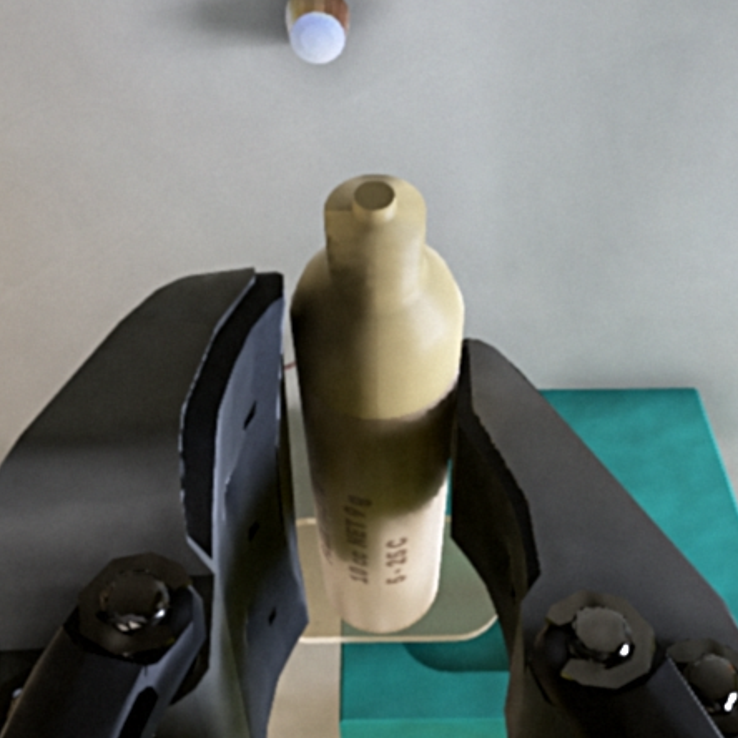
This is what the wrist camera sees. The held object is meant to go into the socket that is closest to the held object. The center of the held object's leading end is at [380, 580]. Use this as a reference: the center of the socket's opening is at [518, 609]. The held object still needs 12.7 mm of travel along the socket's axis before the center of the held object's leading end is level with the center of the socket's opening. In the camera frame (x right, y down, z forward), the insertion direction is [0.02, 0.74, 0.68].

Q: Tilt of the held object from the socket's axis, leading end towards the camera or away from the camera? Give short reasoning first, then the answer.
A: If it were straight, the held object would be seen about 35° from end-on
It's seen about 23° from end-on
Its back end leans 35 - 23 = 12° towards the camera, so its leading end points away from the camera
Final answer: Away
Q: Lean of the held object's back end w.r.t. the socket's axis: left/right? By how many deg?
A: 1 degree right
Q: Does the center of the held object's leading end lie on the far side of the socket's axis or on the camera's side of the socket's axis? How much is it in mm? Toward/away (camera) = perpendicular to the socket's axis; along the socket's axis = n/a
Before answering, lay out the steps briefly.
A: Leading end at [380, 580], socket at [518, 609]
Gap along the axis ≈ 12.7 mm
Pushed straight in, it lands at [381, 623]
Its miss has a component of 26.5 px towards the camera
Scale that way ≈ 5.04 px/mm
Offset = 26.5 / 5.04 = 5.3 mm
Final answer: 5.3 mm to the camera's side
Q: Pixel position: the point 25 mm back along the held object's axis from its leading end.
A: [379, 509]
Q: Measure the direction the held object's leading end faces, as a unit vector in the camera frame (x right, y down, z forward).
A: [0.02, 0.58, 0.81]
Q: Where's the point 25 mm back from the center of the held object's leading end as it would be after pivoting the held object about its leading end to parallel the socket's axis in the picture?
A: [378, 479]
